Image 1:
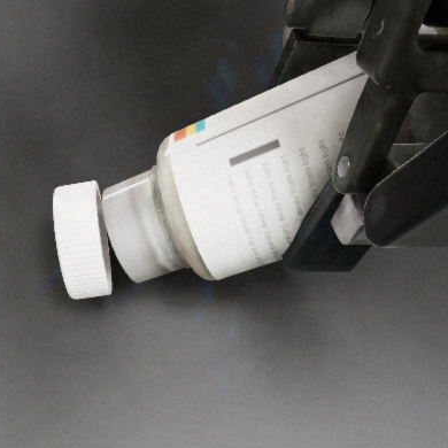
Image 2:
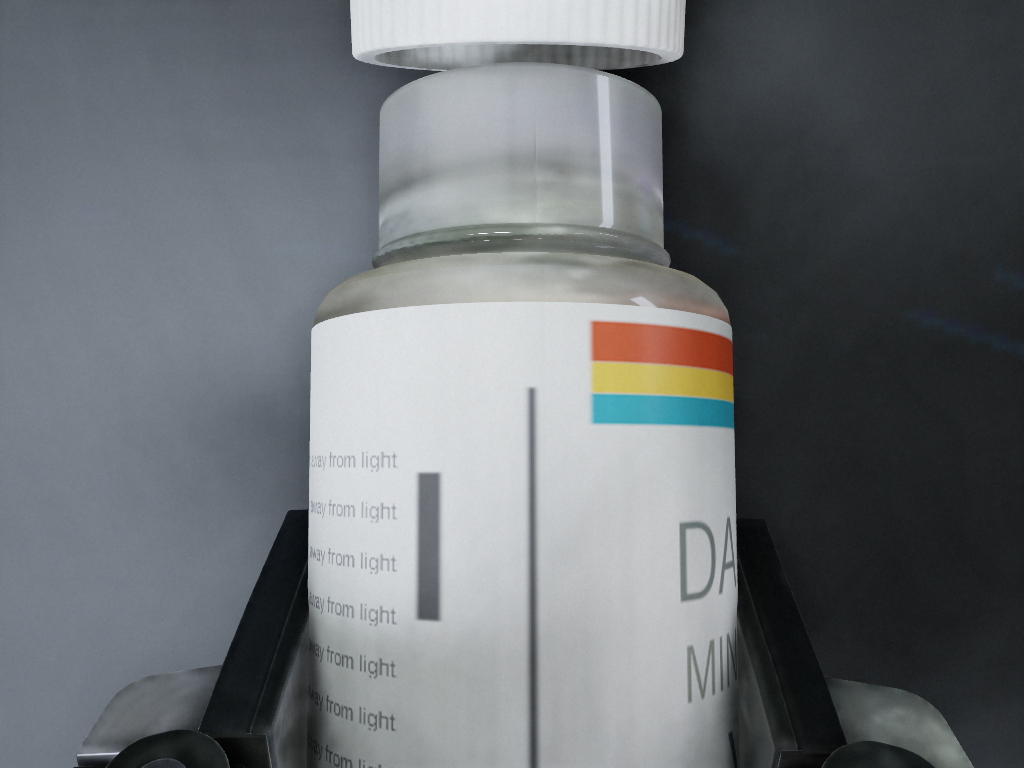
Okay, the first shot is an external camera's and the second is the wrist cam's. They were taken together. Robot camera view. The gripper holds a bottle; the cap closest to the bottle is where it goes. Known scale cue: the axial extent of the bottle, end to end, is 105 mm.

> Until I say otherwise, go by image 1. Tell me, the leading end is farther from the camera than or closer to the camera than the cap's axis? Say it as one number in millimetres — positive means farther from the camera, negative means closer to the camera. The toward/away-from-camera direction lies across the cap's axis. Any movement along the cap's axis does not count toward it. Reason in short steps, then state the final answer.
Image 1: leading end at [124, 235], cap at [103, 238]
Image 2: leading end at [520, 121], cap at [517, 59]
Let g be the gap along the axis, d the offset away from image 1's camera, and s the offset downward in image 1
s ≈ 0.2 mm
In image 1 it looks 7.3 mm out along the axis: 1.0 g + 0.07 d = 7.3
In image 2 it looks 0.4 mm across the axis (right is positive): 0.63 d - 0.78 s = 0.4
Solving: g = 7.2 mm, d = 0.9 mm
Answer: 0.9

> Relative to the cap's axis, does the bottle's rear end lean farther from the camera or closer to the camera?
closer

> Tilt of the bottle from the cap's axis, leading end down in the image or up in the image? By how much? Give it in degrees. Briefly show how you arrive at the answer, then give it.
Leading end at [124, 235]
50 mm back along its center line: [266, 181]
If it were straight, that would be at [269, 214]
The difference has a component of 32.0 px up in the image
At about 3.11 px/mm, that's 32.0 / 3.11 = 10.3 mm
Its rear end leans asin(10.3 / 50) = 12° that way, so its leading end points down in the image
Answer: 12 degrees down

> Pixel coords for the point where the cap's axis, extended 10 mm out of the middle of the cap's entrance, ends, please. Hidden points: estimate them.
[131, 234]

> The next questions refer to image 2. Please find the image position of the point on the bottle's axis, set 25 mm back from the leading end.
[521, 320]

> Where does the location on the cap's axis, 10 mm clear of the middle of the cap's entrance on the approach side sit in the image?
[517, 144]

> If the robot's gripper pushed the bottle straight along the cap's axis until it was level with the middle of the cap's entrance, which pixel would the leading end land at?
[520, 60]

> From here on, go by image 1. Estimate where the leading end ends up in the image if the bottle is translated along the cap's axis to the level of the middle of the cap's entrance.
[104, 238]

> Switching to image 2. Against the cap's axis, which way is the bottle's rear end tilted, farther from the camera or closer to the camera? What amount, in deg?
19 degrees closer

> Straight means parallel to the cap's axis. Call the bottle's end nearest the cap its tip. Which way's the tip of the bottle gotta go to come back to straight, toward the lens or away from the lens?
Toward
